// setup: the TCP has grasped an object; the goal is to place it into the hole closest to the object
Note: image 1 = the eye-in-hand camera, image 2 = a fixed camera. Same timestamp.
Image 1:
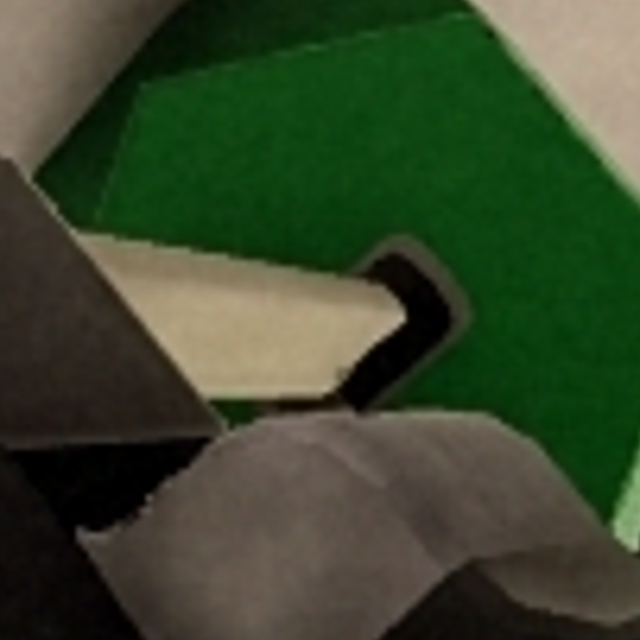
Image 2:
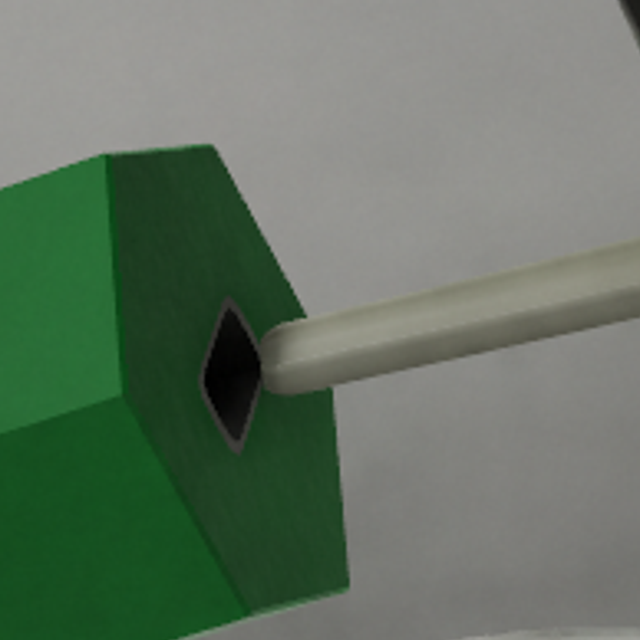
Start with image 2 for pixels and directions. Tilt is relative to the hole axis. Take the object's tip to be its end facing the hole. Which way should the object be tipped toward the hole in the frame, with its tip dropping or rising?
dropping
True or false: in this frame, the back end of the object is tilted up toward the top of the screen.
False
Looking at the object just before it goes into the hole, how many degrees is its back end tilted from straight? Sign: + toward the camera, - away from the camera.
-14°
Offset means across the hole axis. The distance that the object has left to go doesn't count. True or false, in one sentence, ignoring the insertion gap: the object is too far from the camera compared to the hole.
False, it is not too far from the camera.
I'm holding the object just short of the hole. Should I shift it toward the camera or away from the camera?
I should shift it away from the camera.
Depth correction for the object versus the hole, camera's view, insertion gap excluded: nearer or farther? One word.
farther
